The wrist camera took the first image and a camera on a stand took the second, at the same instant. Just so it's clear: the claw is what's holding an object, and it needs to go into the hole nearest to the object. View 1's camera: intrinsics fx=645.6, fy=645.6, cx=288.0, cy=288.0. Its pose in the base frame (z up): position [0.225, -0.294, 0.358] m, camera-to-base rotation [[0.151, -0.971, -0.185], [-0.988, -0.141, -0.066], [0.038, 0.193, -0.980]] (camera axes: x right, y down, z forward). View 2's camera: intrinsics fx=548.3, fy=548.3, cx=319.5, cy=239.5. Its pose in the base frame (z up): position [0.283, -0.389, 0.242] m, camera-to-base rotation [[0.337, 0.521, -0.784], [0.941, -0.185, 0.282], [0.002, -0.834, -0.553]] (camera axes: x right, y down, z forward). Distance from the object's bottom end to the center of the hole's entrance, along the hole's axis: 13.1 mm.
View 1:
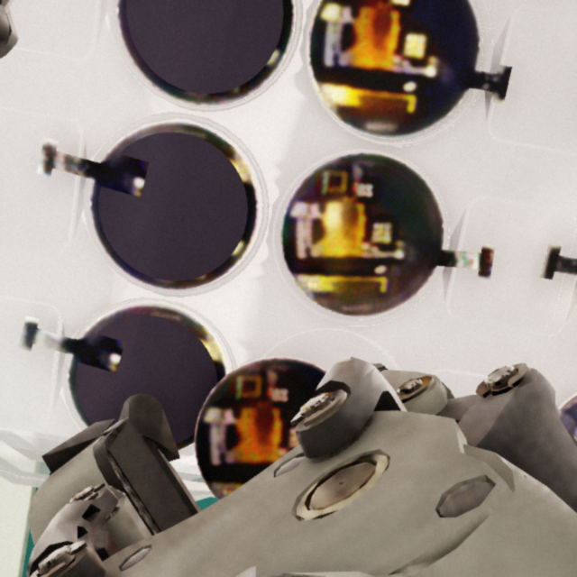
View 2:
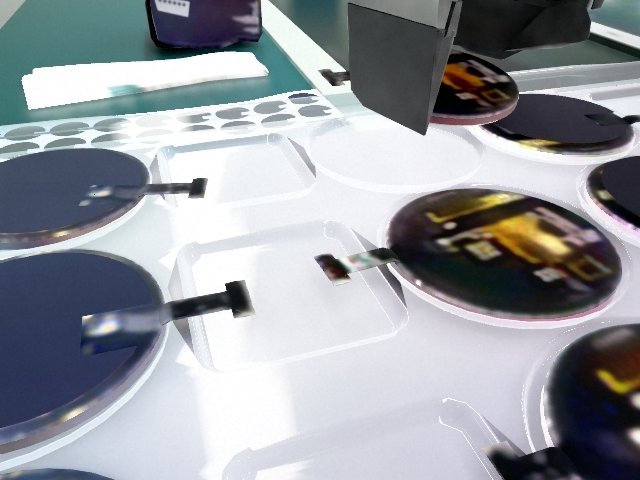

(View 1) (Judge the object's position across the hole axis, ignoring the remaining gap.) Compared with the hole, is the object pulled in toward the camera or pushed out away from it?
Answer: Pushed out
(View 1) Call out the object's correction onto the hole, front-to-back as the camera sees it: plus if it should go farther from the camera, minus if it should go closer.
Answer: -0.9 mm
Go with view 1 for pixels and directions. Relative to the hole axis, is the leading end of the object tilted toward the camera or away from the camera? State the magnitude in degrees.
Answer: 9° away
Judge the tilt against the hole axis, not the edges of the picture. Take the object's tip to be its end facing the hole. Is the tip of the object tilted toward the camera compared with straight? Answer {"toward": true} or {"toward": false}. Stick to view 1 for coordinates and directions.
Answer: {"toward": false}
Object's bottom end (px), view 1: (279, 439)
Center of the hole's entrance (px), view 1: (325, 410)
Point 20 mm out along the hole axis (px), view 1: (333, 438)
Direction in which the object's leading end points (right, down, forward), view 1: [-0.02, -0.04, 1.00]
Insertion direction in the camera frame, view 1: [-0.04, -0.19, 0.98]
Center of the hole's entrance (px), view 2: (394, 143)
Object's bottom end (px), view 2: (433, 86)
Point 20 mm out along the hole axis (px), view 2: (400, 71)
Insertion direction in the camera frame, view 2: [0.00, 0.83, 0.55]
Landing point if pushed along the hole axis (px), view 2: (428, 130)
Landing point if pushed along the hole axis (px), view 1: (278, 420)
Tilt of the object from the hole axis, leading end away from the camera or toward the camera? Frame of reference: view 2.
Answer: Away
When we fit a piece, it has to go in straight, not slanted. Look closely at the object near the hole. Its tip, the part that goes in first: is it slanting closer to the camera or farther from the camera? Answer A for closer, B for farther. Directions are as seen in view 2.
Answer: B
